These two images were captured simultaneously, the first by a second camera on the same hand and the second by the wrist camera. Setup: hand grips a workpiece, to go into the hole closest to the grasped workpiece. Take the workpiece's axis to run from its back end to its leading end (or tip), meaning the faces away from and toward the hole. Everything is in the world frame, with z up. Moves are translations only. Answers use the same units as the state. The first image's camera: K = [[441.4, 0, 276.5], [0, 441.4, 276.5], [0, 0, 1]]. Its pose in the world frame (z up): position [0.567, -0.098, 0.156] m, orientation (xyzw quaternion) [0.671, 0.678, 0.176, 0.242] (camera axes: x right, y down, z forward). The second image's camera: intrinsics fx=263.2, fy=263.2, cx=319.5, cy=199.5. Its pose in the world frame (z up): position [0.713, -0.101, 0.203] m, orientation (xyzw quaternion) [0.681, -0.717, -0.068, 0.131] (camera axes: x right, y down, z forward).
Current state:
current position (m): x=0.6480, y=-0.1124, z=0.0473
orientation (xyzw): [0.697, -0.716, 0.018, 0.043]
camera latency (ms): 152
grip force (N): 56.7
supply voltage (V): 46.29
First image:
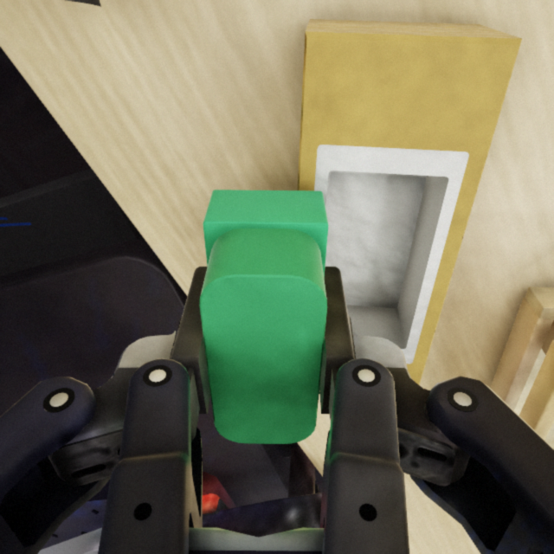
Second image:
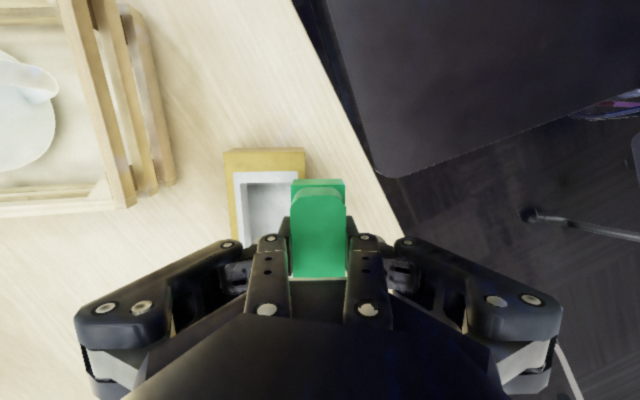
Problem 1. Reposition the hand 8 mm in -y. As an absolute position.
x=0.6480, y=-0.1204, z=0.0473
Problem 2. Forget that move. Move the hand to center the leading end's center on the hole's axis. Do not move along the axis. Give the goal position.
x=0.6456, y=-0.0794, z=0.0473
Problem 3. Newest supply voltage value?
46.29 V
